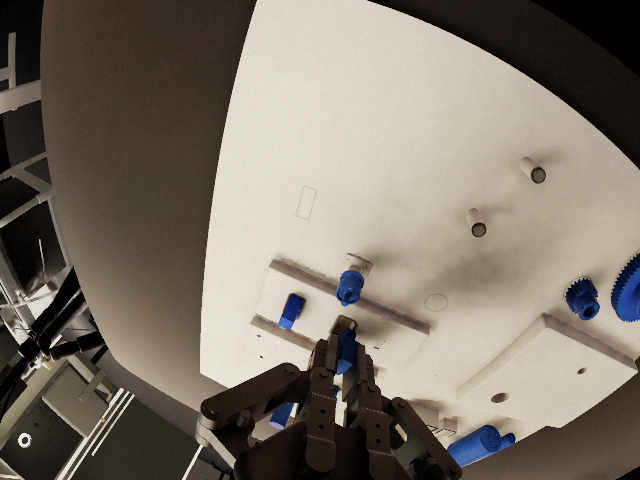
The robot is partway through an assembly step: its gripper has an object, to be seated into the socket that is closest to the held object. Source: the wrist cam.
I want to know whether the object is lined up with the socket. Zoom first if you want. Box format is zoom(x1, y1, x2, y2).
zoom(290, 270, 390, 370)
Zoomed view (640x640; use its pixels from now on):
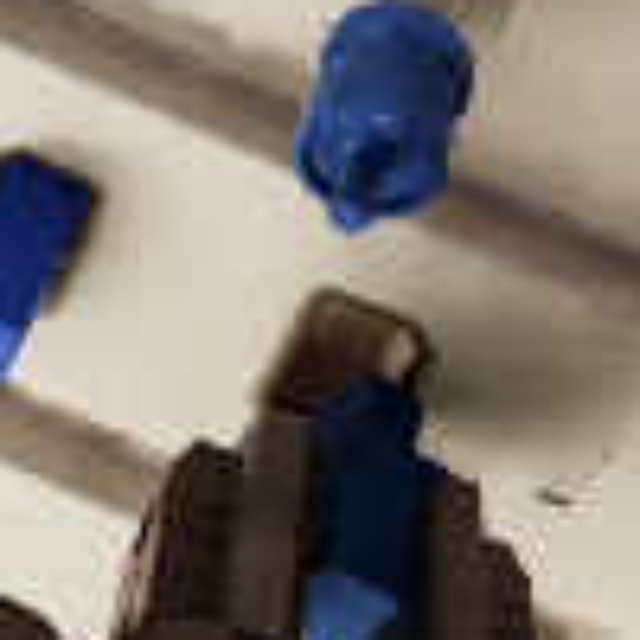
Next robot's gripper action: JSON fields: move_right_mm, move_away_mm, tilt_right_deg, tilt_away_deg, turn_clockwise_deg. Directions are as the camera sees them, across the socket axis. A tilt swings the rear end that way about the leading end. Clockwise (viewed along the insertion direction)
{"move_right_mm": -2.9, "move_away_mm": -2.8, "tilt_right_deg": -4, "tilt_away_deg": -6, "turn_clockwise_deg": -14}
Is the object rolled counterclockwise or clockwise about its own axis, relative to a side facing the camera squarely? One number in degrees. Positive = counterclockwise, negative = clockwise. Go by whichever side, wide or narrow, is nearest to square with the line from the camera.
-29
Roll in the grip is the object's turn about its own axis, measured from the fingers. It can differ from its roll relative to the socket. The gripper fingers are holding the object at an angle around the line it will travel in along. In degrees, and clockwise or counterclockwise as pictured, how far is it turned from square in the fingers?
14 degrees, clockwise
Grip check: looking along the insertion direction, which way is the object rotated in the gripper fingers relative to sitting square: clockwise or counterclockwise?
Clockwise
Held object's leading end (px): (359, 416)
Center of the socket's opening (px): (344, 372)
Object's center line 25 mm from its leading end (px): (318, 616)
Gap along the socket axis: 3 mm
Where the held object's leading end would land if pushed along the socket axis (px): (365, 395)
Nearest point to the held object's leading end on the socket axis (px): (338, 392)
